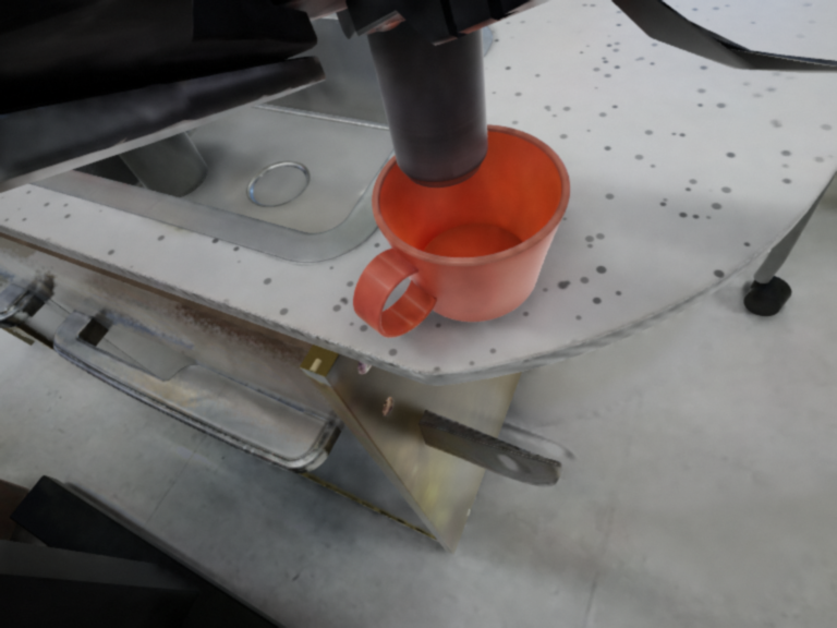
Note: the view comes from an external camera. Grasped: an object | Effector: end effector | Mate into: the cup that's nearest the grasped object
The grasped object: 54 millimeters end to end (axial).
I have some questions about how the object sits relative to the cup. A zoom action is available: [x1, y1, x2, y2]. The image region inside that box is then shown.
[180, 0, 610, 430]
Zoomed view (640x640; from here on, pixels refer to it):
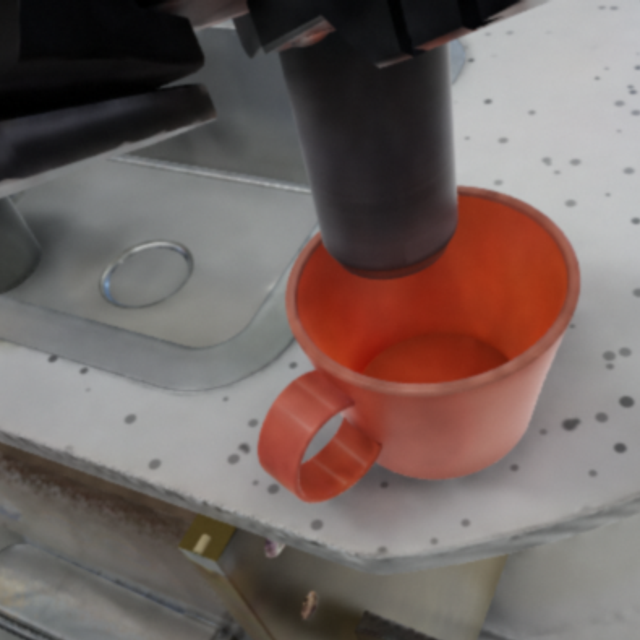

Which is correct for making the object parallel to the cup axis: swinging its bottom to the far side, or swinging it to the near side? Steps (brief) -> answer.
If it were straight, the object would be seen about 51° from end-on
It's seen about 53° from end-on
Its top leans 53 - 51 = 2° to the far side, so its bottom points to the near side
Final answer: far side

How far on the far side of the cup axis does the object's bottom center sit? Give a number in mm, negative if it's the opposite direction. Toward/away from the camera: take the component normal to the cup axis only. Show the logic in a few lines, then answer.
Bottom at [391, 241], cup at [428, 276]
Gap along the axis ≈ 2.2 mm
Pushed straight in, it lands at [392, 249]
Its miss has a component of 31.5 px to the far side
Scale that way ≈ 3.38 px/mm
Offset = 31.5 / 3.38 = 9.3 mm
Final answer: 9.3

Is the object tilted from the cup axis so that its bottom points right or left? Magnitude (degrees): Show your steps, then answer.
Bottom at [391, 241]
30 mm back along its center line: [370, 94]
If it were straight, that would be at [373, 98]
The difference has a component of 2.9 px left
At about 5.91 px/mm, that's 2.9 / 5.91 = 0.5 mm
Its top leans asin(0.5 / 30) = 1° that way, so its bottom points right
Final answer: 1° right
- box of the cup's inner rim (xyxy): [296, 190, 568, 382]
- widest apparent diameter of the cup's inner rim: 273 px
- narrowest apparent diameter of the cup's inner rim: 189 px
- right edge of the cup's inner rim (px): [566, 259]
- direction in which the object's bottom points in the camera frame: [0.16, 0.58, 0.80]
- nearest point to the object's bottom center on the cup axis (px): [427, 268]
